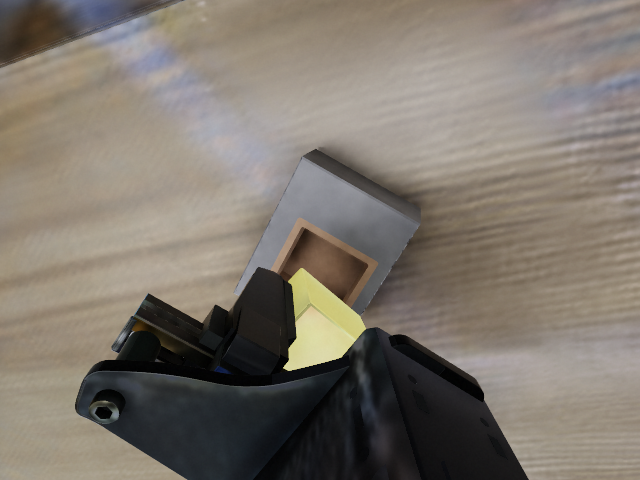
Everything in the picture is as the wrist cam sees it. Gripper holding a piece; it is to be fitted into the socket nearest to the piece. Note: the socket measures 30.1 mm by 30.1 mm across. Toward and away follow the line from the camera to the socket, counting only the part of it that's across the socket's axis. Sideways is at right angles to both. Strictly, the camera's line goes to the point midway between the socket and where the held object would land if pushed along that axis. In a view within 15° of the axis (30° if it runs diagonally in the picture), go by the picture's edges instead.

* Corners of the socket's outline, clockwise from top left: (302, 226), (369, 264), (332, 323), (269, 286)
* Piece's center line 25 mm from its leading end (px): (311, 357)
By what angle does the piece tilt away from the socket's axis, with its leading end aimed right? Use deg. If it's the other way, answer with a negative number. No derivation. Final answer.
-16
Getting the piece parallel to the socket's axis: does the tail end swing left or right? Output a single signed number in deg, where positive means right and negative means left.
-16
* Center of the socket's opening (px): (317, 276)
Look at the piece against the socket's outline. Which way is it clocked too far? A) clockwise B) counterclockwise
A
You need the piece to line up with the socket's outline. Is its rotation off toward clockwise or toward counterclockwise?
It's off toward clockwise.
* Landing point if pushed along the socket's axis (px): (319, 290)
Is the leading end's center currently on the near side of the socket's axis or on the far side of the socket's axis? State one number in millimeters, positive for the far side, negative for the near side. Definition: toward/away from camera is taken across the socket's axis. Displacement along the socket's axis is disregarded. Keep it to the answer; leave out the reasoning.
+5.1
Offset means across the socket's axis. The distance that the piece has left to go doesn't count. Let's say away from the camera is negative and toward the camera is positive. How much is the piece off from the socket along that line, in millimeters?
-5.1 mm
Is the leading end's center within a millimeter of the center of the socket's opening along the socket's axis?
No
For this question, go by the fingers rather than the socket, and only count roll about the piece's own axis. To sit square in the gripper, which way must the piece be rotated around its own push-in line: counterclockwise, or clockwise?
It must be rotated counterclockwise, by 8 degrees.
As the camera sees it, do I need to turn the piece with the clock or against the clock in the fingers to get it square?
against
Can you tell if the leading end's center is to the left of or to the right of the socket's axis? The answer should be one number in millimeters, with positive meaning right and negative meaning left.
+3.4
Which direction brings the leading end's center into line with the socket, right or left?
Left
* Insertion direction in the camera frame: [0.20, -0.30, 0.93]
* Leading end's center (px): (303, 321)
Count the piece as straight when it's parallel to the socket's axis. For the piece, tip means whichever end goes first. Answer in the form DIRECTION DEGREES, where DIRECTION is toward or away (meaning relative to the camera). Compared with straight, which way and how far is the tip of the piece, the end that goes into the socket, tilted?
away 11
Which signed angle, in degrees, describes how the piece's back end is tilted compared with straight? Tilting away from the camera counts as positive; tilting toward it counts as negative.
-11°
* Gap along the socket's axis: 27.4 mm
